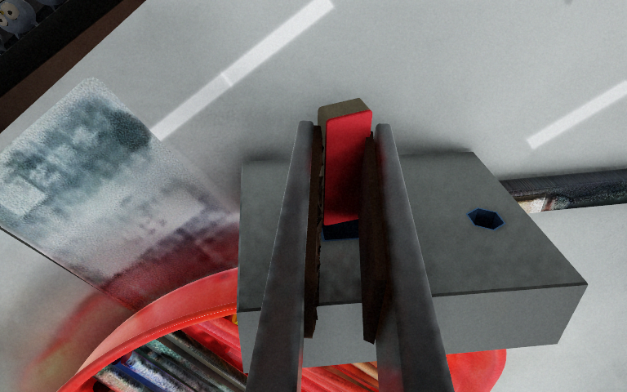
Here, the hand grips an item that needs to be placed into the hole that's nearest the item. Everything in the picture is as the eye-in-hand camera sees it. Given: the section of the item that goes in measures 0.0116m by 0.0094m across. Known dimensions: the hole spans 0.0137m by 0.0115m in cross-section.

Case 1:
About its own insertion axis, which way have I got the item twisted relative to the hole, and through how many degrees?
Counterclockwise, through 7 degrees.
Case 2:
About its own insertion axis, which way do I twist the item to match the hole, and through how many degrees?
Clockwise, through 7 degrees.
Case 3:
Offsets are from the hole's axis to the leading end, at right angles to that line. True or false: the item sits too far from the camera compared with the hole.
False
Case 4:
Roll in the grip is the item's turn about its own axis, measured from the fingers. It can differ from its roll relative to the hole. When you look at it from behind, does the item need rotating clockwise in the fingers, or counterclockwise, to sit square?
clockwise
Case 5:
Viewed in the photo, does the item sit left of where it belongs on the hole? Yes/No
Yes
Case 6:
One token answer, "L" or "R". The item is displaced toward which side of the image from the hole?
L
